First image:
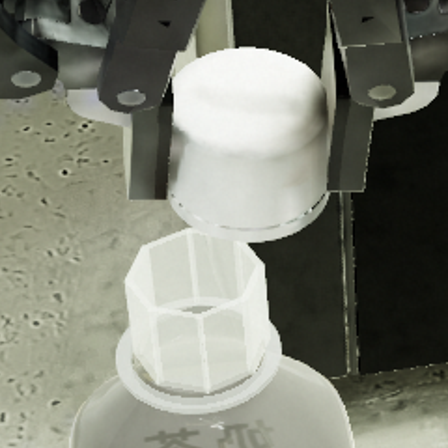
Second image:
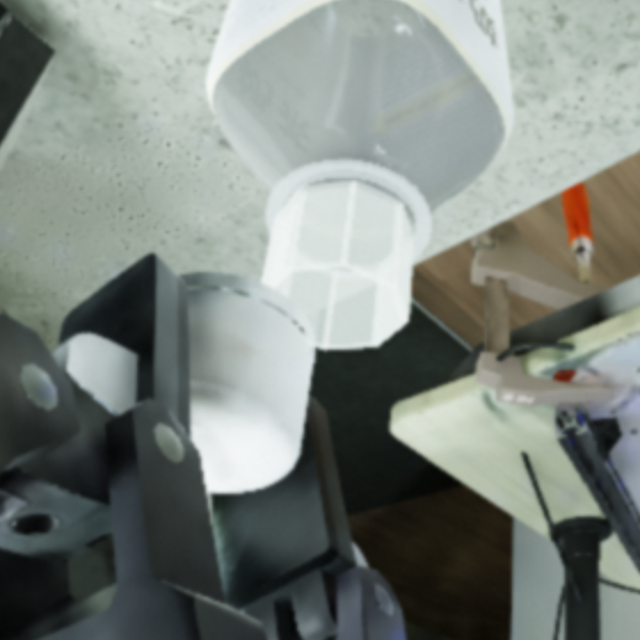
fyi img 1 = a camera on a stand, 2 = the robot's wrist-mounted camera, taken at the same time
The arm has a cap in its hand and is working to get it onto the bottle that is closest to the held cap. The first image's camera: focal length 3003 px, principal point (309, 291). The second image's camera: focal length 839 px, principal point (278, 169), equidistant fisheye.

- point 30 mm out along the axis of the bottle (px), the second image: (311, 463)
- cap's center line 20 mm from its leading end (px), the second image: (199, 433)
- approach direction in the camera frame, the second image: [0.15, -0.68, 0.72]
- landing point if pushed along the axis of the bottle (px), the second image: (233, 294)
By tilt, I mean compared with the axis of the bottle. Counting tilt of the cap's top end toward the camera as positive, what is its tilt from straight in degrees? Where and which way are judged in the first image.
3°
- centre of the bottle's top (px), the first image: (194, 272)
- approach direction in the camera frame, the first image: [0.05, 0.74, 0.67]
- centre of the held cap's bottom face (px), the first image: (247, 187)
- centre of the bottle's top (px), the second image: (333, 309)
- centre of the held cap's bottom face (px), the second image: (224, 334)
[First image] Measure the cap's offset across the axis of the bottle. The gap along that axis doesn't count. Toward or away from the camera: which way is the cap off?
Away from the camera
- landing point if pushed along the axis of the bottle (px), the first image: (250, 221)
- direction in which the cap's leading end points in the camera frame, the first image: [-0.01, 0.72, 0.70]
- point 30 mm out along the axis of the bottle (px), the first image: (183, 149)
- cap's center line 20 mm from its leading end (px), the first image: (246, 107)
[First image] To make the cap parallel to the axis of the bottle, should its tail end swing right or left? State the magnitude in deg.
left, 3°
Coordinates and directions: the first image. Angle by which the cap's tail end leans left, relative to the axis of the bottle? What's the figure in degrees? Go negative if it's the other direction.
-3
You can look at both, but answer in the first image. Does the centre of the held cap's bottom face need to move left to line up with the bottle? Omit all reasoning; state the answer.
yes
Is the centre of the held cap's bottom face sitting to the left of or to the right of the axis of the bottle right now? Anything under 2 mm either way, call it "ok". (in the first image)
right
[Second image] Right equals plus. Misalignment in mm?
-17.5 mm
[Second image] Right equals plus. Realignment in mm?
17.5 mm
